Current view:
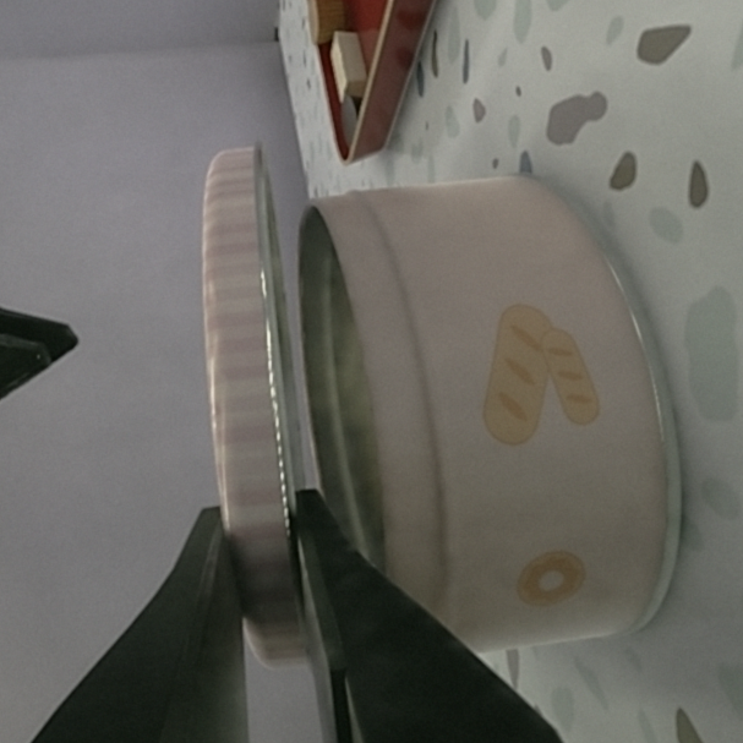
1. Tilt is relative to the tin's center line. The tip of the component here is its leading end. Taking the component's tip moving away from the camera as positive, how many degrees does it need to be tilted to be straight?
7°

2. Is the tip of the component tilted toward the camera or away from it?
toward

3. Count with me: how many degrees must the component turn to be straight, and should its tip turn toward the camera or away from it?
7 degrees, away from the camera.

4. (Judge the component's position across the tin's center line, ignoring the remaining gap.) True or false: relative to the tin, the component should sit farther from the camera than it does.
True

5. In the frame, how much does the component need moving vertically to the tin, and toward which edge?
9.2 mm, toward the bottom edge

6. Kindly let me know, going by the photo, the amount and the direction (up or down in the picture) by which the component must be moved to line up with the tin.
Down, 9.2 mm
